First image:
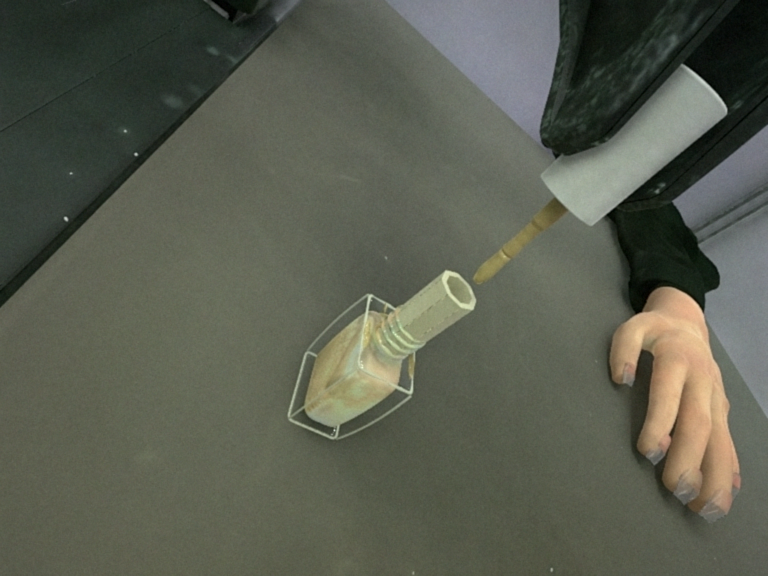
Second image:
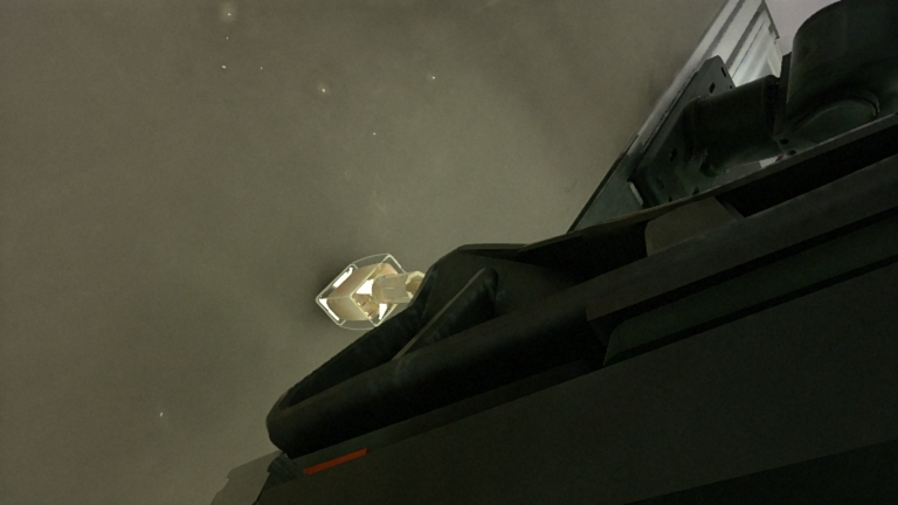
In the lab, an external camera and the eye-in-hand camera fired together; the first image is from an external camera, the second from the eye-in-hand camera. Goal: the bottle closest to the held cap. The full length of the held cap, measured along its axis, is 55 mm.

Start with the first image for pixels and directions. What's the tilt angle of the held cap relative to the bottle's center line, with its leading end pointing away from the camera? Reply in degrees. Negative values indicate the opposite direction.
-4
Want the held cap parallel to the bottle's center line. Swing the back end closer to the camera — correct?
Yes
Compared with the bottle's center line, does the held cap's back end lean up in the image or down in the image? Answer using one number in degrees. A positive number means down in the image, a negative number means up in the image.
-5
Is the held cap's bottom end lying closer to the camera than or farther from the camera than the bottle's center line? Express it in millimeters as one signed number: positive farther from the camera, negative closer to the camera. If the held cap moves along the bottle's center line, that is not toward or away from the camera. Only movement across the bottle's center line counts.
6
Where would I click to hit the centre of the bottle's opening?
(459, 289)
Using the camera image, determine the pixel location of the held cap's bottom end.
(476, 280)
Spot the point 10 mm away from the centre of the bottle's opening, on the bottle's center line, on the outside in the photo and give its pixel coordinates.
(491, 265)
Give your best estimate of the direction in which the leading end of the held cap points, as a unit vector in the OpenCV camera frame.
[-0.58, 0.62, 0.53]
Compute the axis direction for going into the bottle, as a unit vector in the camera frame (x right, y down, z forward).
[-0.61, 0.53, 0.59]
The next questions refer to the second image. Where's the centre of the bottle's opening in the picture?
(418, 286)
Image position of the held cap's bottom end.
(407, 286)
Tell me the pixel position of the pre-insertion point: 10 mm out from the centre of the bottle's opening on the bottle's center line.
(433, 284)
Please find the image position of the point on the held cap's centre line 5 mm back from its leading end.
(414, 286)
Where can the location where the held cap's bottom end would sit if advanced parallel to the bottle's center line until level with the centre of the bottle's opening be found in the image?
(404, 286)
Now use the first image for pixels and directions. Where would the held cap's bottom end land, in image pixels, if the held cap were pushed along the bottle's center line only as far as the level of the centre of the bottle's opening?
(470, 285)
